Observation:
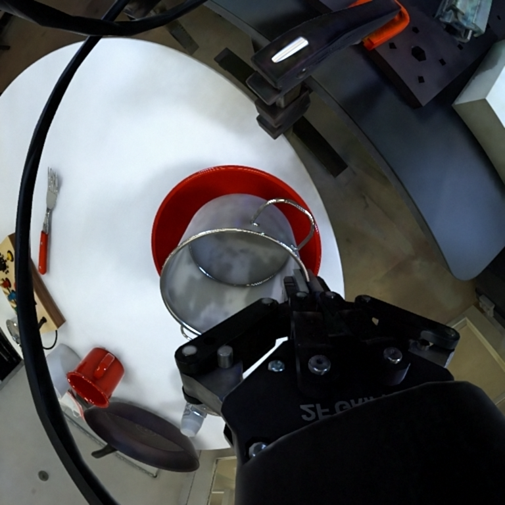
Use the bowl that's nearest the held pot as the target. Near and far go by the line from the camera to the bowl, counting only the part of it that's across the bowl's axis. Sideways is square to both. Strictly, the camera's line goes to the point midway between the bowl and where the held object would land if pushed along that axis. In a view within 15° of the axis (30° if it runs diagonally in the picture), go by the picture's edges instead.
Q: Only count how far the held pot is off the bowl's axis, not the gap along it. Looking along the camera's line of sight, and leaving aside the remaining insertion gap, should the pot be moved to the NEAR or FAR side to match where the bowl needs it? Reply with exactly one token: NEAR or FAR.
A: FAR
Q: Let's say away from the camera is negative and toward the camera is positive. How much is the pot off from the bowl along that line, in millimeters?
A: +18.4 mm
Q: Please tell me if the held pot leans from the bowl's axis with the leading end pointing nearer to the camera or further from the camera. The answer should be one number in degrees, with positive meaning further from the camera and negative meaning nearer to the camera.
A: -6
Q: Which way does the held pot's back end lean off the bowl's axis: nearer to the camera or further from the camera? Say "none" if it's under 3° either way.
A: further
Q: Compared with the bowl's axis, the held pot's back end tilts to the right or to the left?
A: right
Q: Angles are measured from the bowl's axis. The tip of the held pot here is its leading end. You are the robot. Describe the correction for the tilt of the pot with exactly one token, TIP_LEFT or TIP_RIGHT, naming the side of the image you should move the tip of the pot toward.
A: TIP_RIGHT
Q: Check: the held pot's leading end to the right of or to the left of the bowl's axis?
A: right
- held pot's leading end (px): x=239, y=244
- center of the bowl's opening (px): x=231, y=256
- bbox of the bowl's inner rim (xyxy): [154, 171, 316, 324]
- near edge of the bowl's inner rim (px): x=268, y=179
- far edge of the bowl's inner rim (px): x=204, y=316
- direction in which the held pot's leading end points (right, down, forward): [0.01, -0.52, 0.86]
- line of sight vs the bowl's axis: 25°
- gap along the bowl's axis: 10.1 mm
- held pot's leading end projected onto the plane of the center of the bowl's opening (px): x=241, y=240
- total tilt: 11°
